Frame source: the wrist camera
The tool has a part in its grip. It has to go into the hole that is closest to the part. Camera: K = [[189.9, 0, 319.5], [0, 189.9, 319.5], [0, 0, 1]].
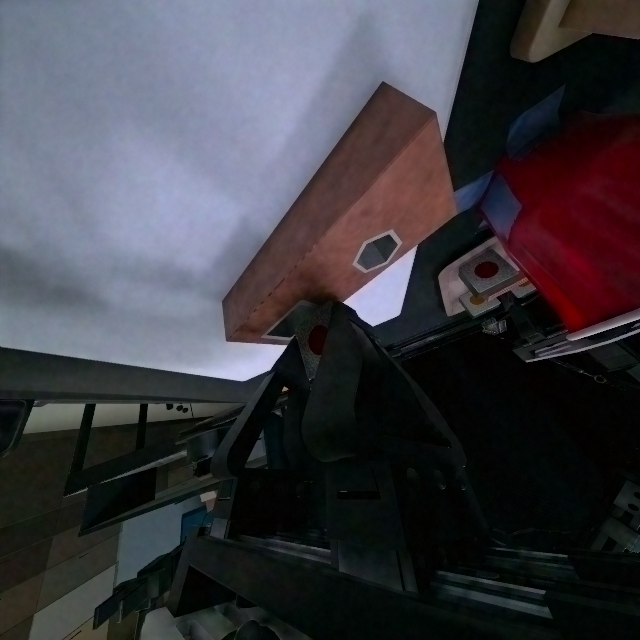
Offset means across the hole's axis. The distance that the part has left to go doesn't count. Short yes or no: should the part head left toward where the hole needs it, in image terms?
Yes
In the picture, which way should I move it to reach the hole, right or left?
left
